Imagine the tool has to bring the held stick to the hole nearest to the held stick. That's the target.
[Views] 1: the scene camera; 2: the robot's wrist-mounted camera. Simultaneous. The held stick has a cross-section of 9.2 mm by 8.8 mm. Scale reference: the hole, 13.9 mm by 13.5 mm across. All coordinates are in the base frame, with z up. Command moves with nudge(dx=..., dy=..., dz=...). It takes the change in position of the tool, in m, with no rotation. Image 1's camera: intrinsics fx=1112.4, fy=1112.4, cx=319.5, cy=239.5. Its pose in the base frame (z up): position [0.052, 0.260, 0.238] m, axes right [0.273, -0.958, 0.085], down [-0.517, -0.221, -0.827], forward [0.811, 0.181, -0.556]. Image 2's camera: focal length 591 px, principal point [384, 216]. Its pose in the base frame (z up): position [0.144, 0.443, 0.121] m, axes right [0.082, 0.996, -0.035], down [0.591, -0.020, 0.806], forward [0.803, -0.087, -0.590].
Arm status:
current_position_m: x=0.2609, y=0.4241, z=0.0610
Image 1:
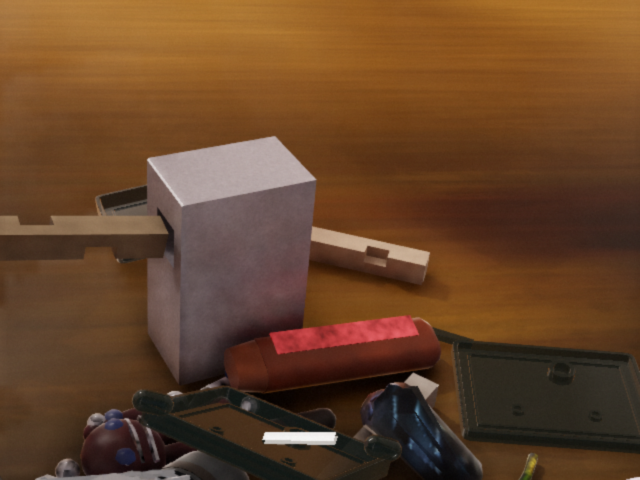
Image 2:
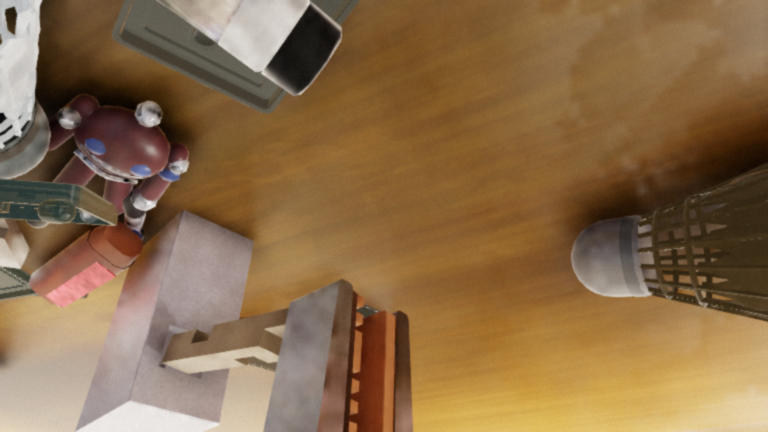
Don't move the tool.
nudge(dx=0.0000, dy=0.0000, dz=0.0000)
